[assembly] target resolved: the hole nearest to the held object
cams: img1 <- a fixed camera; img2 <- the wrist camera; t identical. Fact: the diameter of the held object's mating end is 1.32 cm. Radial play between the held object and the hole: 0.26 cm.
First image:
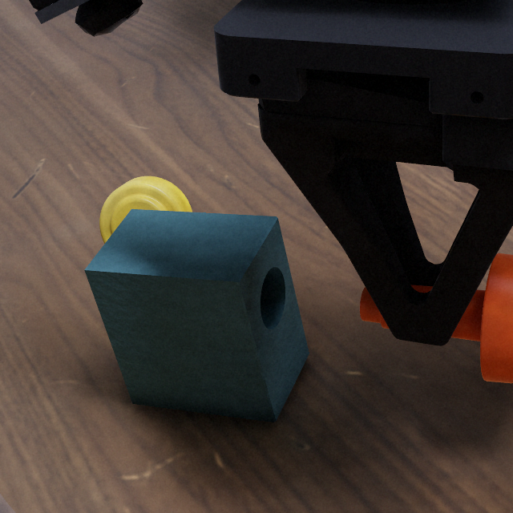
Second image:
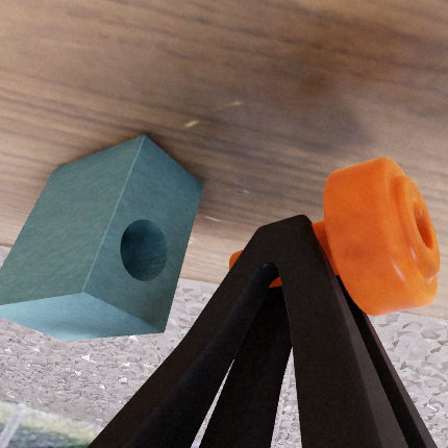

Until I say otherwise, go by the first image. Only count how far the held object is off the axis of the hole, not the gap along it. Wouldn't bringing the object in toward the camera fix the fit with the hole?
No

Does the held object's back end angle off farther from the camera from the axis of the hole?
Yes

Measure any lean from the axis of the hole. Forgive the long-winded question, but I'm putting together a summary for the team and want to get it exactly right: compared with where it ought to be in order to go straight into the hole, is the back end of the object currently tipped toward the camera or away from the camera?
Away

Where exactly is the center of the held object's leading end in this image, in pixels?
(364, 303)

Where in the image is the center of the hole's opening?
(273, 298)

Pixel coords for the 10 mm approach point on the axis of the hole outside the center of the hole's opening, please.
(304, 300)

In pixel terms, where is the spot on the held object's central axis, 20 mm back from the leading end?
(436, 311)

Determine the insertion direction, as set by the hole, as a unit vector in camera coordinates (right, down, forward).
[-0.91, -0.06, 0.41]

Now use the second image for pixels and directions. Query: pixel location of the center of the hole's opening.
(145, 249)

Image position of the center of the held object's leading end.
(239, 269)

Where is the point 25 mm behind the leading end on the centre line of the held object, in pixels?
(321, 249)

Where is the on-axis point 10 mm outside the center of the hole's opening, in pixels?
(169, 244)

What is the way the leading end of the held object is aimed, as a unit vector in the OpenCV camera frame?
[-0.83, 0.32, 0.46]

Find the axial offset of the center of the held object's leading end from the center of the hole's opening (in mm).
31.5

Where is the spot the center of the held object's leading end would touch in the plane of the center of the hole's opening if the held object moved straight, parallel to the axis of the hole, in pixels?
(155, 282)

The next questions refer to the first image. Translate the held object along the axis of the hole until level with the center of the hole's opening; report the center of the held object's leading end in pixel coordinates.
(259, 294)
